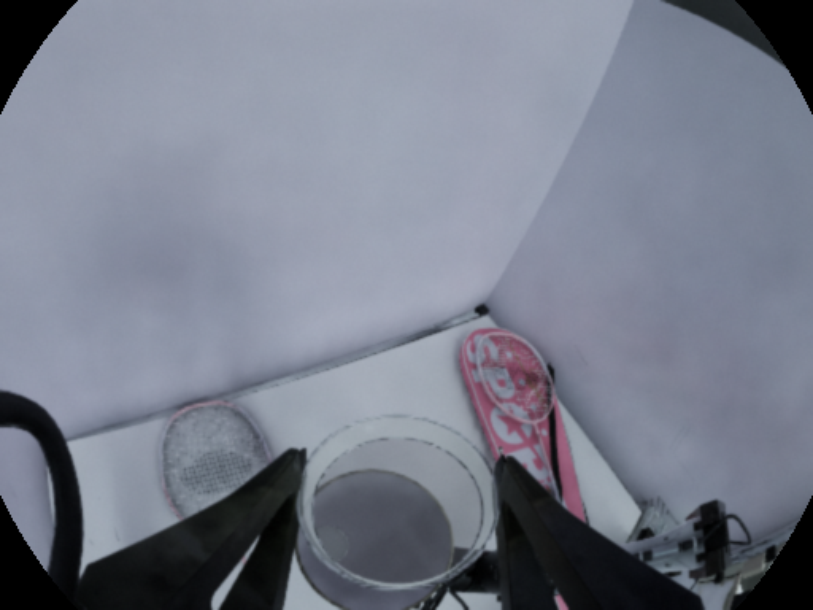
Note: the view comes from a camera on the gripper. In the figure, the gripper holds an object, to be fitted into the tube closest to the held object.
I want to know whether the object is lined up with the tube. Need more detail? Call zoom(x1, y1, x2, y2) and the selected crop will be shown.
zoom(240, 290, 560, 610)
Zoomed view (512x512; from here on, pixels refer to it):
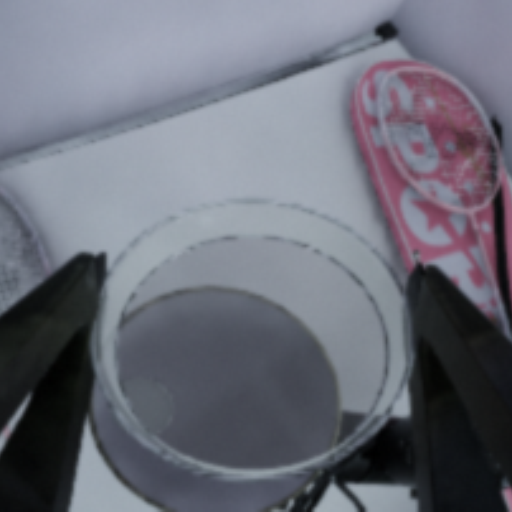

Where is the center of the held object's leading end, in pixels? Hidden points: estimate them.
[251, 345]

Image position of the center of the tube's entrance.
[219, 403]

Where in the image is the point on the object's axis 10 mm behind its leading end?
[252, 328]

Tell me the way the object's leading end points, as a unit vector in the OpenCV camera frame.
[-0.03, 0.85, 0.53]

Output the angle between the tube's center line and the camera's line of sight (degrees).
11

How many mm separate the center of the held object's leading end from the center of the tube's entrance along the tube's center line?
Unclear from nearly end-on: roughly 7 to 22 mm. A look from the side would settle it.

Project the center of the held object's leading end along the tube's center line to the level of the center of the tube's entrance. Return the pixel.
[233, 354]

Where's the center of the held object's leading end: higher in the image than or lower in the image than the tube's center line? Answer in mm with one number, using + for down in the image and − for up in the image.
-13.5

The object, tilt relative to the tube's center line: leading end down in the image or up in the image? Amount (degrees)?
12° down

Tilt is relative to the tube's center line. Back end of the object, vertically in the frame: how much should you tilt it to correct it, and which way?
12°, down

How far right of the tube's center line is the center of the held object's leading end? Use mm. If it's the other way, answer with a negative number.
3.1

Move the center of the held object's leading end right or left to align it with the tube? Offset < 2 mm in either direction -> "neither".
Left

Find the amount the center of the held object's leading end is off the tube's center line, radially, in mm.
13.8
